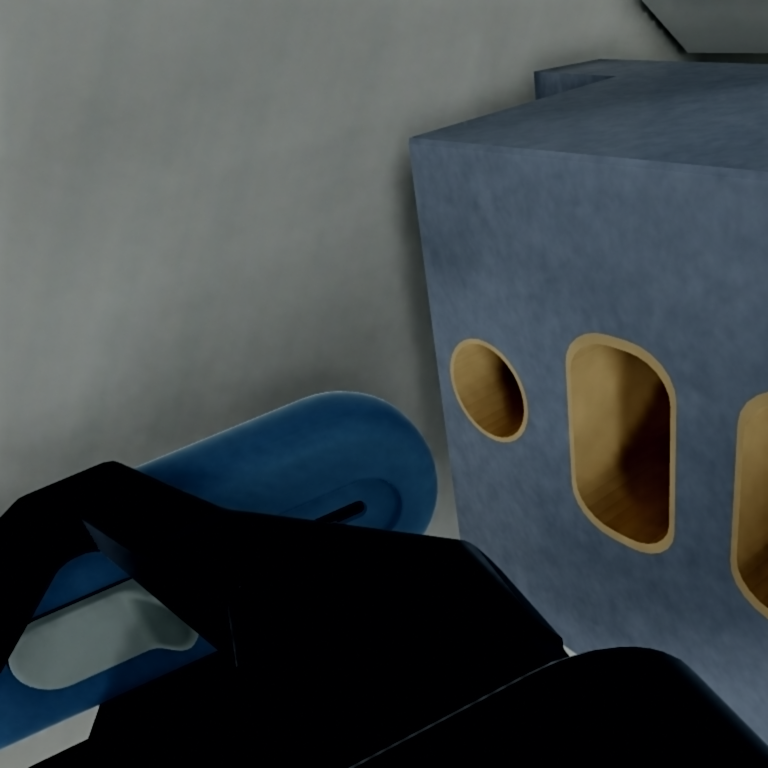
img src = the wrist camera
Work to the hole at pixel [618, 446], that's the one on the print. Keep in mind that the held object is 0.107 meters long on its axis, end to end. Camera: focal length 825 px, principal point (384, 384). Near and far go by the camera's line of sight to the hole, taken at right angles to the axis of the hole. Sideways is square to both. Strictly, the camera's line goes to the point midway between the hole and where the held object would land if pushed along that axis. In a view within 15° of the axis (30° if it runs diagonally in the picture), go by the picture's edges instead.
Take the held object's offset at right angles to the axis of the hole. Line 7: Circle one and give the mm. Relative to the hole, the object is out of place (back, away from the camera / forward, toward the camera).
Back, away from the camera, 2.2 mm
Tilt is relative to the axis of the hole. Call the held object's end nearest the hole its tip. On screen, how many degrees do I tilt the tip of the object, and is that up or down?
6°, up
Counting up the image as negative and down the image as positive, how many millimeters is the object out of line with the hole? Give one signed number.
-14.1 mm
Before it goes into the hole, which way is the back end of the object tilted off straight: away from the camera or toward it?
The back end is tilted 18° away from the camera.
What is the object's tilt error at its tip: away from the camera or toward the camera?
The tip is off by 18° toward the camera.
